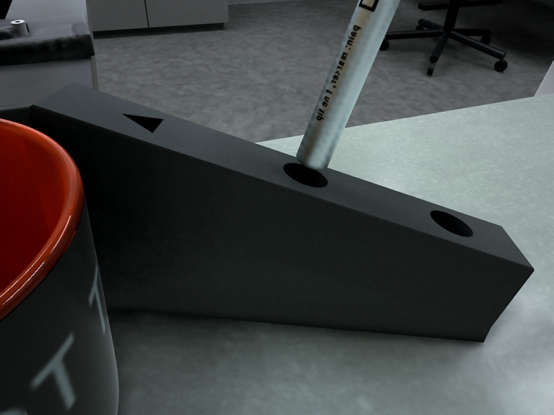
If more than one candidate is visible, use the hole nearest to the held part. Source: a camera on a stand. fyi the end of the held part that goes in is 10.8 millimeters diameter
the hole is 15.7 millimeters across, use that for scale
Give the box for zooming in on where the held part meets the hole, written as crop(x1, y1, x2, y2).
crop(180, 10, 390, 220)
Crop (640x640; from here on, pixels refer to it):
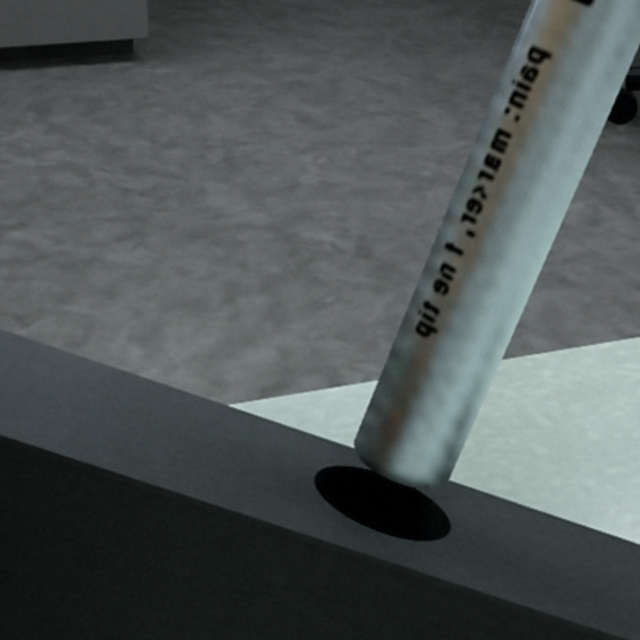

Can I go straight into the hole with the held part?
Not yet. Swing the held part's rear end 3° closer to the camera, pivoting on its leading end. Then guide it straight in.
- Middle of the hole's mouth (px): [382, 502]
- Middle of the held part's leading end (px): [397, 468]
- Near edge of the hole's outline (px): [371, 529]
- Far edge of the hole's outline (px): [393, 477]
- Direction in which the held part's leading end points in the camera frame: [-0.34, 0.84, 0.42]
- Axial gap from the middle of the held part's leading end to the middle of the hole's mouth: 4.5 mm
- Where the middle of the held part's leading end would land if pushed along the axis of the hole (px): [382, 504]
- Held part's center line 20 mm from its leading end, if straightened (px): [470, 293]
